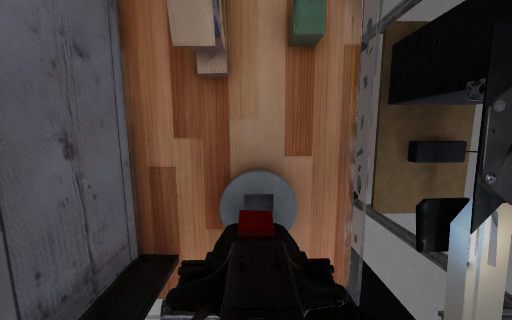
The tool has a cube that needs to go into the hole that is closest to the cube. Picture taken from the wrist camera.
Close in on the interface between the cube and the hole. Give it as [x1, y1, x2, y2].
[200, 160, 300, 260]
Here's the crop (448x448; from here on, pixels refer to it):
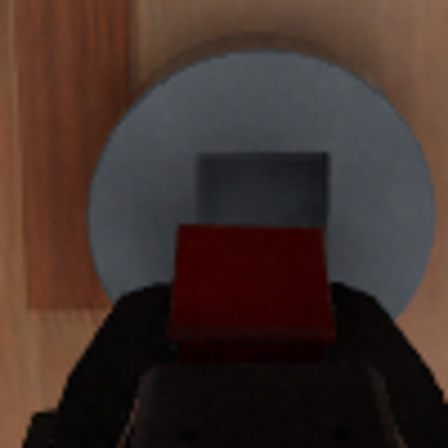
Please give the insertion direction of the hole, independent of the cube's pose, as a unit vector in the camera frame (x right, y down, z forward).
[-0.02, -0.13, 0.99]
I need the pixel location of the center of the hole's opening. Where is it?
x=262, y=221
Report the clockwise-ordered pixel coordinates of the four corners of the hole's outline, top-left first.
x=195, y=153, x=329, y=152, x=327, y=287, x=196, y=288
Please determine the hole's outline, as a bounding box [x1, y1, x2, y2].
[195, 152, 329, 288]
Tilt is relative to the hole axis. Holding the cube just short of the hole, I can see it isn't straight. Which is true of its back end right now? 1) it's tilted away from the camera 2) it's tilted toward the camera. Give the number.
1
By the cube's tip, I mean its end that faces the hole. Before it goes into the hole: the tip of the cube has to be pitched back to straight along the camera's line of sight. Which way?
Away from the lens
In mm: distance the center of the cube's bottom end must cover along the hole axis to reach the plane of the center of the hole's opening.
Can't tell exactly from this far: roughly 23 to 46 mm. A closer look would settle it.
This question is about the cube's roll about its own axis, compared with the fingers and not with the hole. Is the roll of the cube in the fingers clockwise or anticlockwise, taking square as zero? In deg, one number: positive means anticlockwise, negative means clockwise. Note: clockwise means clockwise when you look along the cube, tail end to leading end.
-2
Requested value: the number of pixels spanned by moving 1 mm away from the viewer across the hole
4.2
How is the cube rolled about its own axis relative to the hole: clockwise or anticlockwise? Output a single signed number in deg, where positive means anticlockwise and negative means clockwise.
-2
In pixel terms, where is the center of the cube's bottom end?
x=246, y=280
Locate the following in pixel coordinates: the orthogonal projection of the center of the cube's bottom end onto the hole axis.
x=267, y=271
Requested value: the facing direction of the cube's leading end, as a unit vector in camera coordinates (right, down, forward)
[-0.01, -0.43, 0.90]
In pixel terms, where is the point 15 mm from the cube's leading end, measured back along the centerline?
x=247, y=337
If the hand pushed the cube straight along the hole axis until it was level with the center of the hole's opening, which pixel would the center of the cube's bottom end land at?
x=244, y=229
